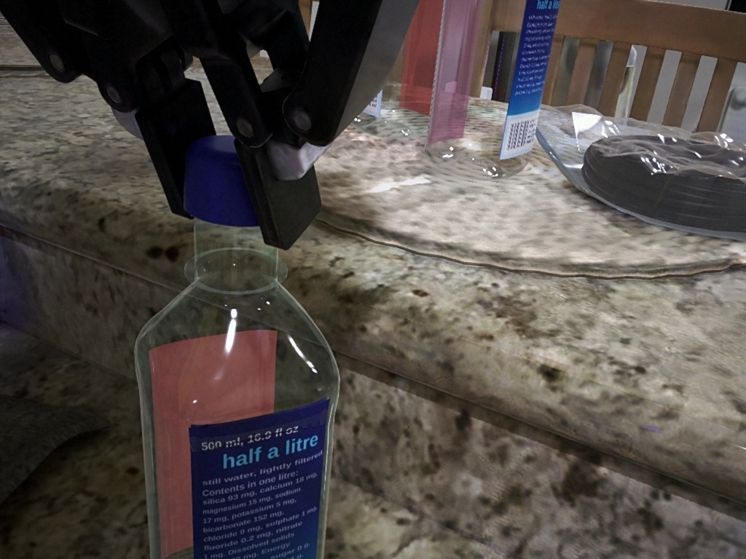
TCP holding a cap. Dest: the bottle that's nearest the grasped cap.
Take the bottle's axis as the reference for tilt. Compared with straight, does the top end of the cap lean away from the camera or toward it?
away
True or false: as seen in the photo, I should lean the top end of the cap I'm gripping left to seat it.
True
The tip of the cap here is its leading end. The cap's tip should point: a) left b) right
b
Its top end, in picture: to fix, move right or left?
left
